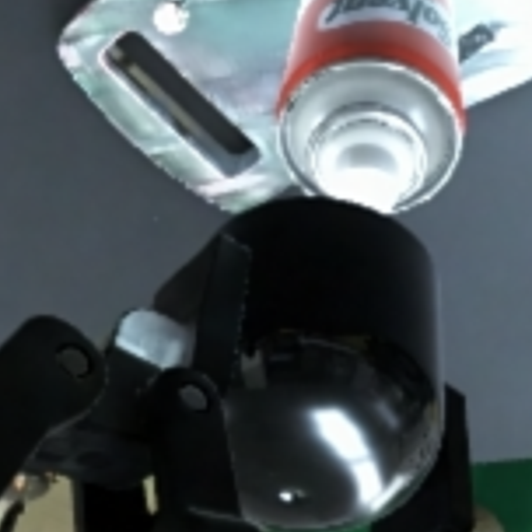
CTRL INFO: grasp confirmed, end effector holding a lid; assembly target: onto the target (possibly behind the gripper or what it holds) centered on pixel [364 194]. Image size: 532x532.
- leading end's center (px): (316,295)
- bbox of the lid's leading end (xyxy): [194, 194, 440, 379]
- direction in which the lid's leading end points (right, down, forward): [0.12, -0.48, 0.87]
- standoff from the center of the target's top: 40.5 mm
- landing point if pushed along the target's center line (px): (331,183)
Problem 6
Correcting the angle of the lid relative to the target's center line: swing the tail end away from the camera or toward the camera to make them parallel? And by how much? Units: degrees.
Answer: away, 2°
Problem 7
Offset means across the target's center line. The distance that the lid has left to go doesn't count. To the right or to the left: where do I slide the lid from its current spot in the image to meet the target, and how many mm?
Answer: To the right, 8.4 mm
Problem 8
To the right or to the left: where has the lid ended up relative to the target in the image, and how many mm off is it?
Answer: To the left, 8.4 mm
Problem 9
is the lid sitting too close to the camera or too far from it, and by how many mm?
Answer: too close to the camera, 2.5 mm
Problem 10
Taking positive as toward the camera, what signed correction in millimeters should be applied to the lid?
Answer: -2.5 mm
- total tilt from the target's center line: 2°
